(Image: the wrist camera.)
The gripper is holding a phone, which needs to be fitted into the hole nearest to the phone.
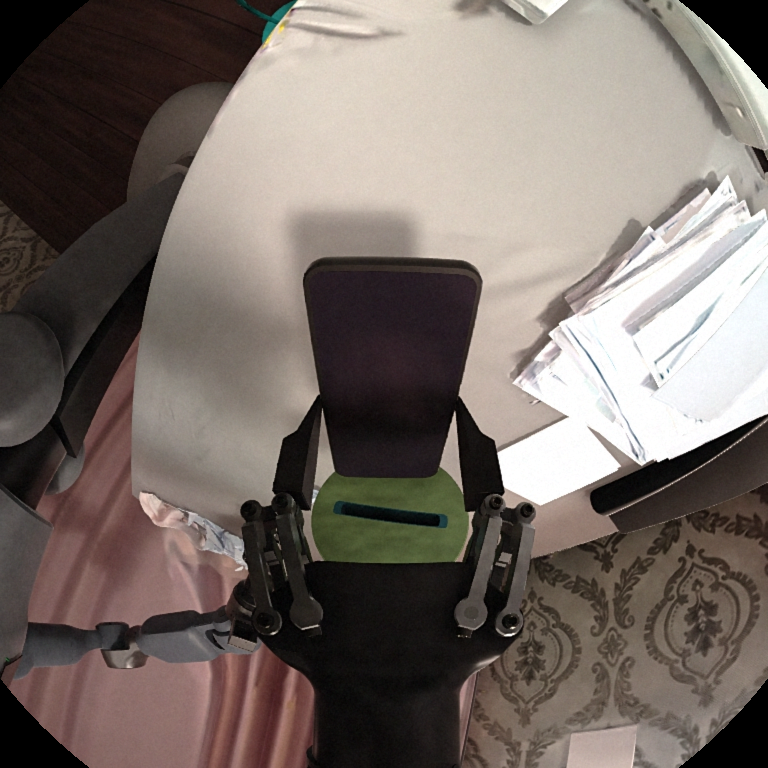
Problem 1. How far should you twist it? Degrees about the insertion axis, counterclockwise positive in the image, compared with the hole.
-9
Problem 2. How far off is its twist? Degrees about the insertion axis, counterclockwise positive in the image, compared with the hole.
+9
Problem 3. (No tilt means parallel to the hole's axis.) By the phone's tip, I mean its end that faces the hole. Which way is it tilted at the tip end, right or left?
left
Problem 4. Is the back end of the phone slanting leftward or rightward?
It slants rightward.
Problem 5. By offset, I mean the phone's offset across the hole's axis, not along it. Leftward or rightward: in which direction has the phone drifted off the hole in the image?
Leftward
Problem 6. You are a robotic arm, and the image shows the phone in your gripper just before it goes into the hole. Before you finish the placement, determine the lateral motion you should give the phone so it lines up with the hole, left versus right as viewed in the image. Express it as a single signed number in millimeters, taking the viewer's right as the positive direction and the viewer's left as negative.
+3 mm
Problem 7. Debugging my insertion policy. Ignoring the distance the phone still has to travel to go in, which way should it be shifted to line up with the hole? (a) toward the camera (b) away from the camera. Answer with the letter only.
a
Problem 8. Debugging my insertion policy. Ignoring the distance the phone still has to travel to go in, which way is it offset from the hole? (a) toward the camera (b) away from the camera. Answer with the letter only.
b
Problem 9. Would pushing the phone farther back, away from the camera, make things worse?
Yes
